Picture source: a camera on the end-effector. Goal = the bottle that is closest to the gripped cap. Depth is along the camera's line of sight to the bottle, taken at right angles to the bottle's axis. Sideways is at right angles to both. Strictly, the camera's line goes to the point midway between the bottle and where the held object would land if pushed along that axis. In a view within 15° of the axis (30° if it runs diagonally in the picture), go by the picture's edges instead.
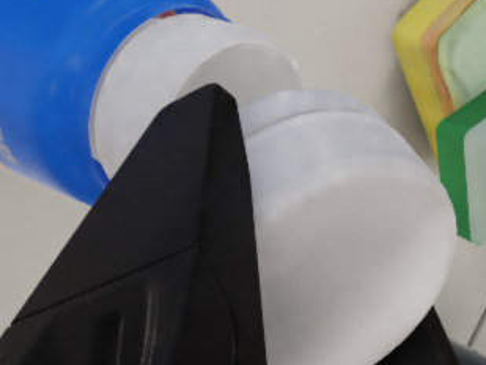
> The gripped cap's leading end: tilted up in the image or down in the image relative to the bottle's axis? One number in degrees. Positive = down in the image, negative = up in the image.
-19
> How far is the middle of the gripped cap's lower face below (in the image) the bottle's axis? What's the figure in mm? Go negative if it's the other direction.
7.8
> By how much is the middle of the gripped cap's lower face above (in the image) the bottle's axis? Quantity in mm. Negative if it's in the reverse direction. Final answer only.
-7.8
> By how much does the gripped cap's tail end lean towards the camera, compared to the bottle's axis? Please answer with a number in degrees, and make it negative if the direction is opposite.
7
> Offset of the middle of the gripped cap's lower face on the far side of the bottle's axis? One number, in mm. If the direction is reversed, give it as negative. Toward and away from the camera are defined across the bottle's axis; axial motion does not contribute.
-2.6
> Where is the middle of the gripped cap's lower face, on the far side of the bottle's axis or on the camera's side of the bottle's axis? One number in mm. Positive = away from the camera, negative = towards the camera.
-2.6
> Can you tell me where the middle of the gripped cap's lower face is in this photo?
(274, 204)
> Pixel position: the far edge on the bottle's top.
(299, 163)
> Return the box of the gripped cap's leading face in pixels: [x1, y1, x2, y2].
[143, 84, 391, 313]
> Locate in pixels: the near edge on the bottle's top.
(168, 101)
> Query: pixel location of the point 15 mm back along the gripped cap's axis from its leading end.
(320, 266)
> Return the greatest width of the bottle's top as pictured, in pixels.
199
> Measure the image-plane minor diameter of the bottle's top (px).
143
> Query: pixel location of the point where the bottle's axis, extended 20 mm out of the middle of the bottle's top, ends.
(324, 170)
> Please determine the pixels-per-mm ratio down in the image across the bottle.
6.1
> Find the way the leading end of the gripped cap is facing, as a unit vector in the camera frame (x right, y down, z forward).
[-0.44, -0.47, 0.76]
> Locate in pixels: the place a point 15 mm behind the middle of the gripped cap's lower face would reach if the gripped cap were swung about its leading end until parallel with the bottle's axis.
(346, 238)
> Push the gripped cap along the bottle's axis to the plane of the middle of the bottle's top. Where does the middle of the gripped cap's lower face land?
(208, 174)
